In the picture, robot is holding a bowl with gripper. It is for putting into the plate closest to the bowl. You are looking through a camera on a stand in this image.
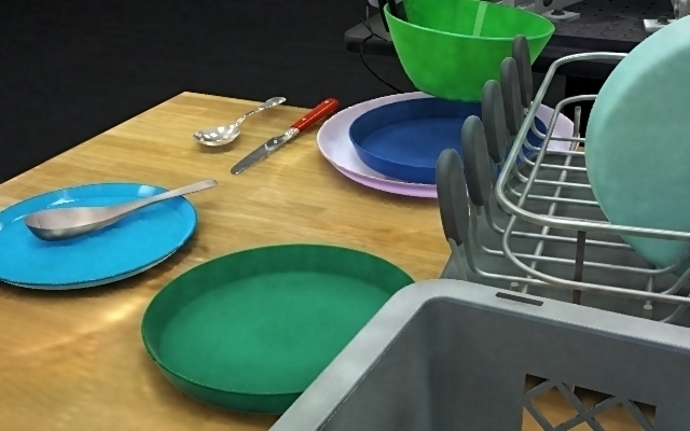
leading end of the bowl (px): (458, 88)
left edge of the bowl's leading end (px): (413, 82)
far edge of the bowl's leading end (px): (457, 75)
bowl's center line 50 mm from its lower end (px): (465, 36)
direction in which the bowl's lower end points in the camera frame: [-0.09, 0.91, 0.41]
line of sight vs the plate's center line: 69.3 degrees
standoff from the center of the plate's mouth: 29.7 mm
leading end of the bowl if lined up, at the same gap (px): (447, 99)
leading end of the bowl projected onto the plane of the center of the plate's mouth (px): (457, 117)
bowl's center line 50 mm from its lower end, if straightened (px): (458, 36)
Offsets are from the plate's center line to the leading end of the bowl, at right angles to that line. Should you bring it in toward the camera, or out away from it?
In toward the camera
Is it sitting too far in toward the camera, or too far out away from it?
Too far out away from it
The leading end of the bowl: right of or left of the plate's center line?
right
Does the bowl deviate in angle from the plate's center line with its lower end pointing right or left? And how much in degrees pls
left, 7.3 degrees
